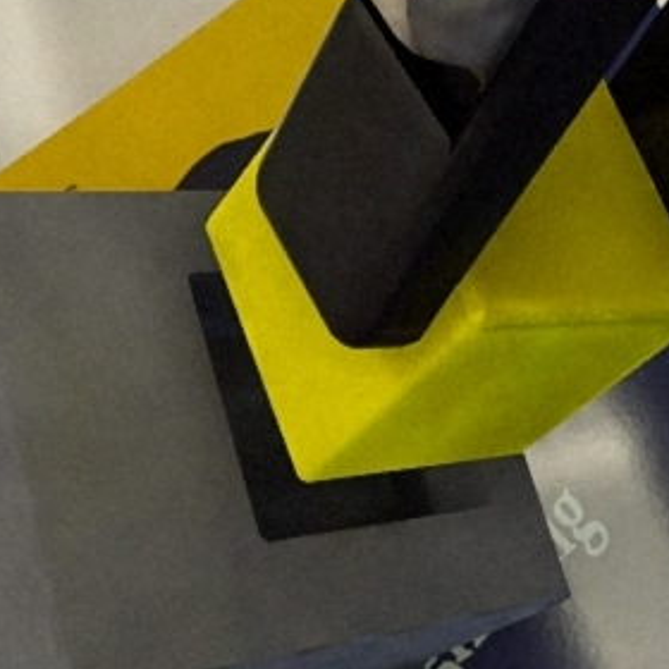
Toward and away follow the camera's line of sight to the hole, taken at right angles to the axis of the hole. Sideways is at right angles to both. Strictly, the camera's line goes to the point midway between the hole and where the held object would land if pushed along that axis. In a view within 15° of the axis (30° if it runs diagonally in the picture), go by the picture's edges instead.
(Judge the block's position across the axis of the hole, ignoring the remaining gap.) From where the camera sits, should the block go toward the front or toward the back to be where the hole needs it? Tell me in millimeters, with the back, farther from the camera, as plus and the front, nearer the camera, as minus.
+0.9 mm
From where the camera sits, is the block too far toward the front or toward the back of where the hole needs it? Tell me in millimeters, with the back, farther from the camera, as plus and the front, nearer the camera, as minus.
-0.9 mm
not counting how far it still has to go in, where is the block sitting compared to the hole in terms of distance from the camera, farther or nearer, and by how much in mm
nearer, 0.9 mm
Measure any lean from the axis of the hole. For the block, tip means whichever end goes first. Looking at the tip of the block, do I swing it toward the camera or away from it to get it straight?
Away
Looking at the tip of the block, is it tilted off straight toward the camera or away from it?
Toward
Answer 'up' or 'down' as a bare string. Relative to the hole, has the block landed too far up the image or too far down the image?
up
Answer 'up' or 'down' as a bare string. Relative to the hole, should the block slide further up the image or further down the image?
down
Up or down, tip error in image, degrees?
Down 3°
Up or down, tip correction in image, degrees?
Up 3°
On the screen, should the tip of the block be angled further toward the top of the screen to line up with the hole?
Yes
